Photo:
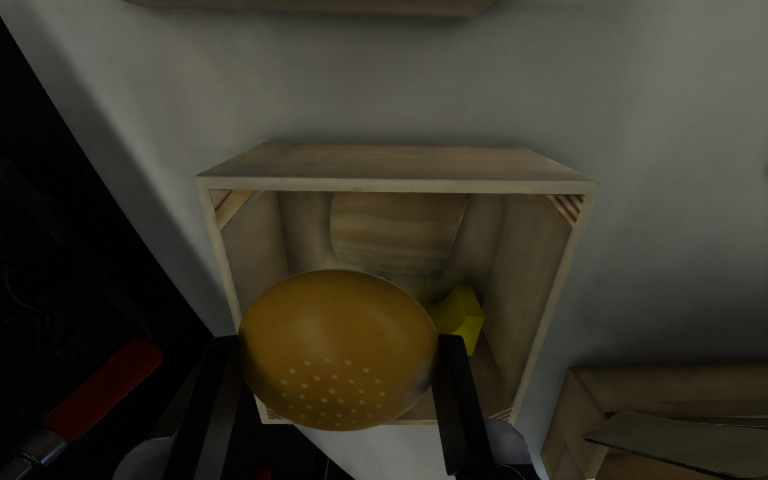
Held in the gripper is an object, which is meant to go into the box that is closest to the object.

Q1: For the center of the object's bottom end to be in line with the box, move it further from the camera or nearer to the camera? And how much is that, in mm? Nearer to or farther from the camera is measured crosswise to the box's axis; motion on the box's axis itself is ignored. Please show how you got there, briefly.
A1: Leading end at (341, 344), box at (391, 331)
Gap along the axis ≈ 12.4 mm
Pushed straight in, it lands at (345, 321)
Its miss has a component of 8.1 px nearer to the camera
Scale that way ≈ 1.81 px/mm
Offset = 8.1 / 1.81 = 4.5 mm
Answer: further, 4.5 mm
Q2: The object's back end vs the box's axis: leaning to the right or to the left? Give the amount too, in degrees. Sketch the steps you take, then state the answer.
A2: Leading end at (341, 344)
20 mm back along its center line: (333, 393)
If it were straight, that would be at (333, 392)
The difference has a component of 0.2 px to the left
At about 3.17 px/mm, that's 0.2 / 3.17 = 0.1 mm
Its back end leans asin(0.1 / 20) = 0° that way
Answer: 0 deg
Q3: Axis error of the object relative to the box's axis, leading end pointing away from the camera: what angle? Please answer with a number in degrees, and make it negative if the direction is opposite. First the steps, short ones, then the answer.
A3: If it were straight, the object would be seen about 47° from end-on
It's seen about 47° from end-on
Its back end leans 47 - 47 = 0°
Answer: 0
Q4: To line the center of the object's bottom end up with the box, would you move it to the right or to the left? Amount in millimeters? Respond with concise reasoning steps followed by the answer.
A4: Leading end at (341, 344), box at (391, 331)
Gap along the axis ≈ 12.4 mm
Pushed straight in, it lands at (345, 321)
Its miss has a component of 47.2 px to the left
Scale that way ≈ 2.4 px/mm
Offset = 47.2 / 2.4 = 19.7 mm
Answer: right, 19.7 mm
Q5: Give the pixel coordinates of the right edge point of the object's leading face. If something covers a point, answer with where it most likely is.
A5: (433, 349)
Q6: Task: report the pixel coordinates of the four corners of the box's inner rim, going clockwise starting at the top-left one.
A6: (207, 188), (584, 193), (507, 421), (268, 419)
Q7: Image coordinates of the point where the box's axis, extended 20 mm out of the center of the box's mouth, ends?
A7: (393, 372)
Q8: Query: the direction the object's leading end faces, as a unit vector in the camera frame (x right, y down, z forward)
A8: [0.00, -0.47, 0.88]
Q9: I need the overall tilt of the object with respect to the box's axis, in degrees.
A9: 0 deg
